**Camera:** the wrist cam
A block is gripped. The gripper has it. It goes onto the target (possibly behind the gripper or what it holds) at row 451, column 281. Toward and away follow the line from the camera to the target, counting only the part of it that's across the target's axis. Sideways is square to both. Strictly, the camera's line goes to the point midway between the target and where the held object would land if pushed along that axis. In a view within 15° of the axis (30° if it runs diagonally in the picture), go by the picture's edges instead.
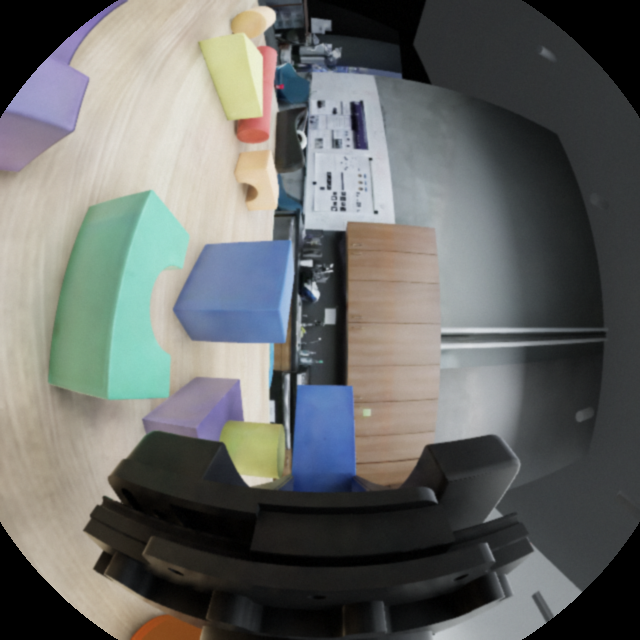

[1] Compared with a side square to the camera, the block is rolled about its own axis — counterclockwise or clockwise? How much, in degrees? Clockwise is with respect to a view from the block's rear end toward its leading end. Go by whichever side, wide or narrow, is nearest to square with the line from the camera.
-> 10° clockwise
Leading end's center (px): [298, 451]
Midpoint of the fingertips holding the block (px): [321, 479]
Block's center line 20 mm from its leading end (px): [326, 452]
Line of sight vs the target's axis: 82°
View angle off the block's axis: 85°
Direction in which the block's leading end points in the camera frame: [-1.00, -0.01, 0.02]

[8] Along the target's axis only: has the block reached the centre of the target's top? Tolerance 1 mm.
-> No
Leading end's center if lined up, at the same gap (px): [296, 452]
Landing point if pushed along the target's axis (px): [284, 451]
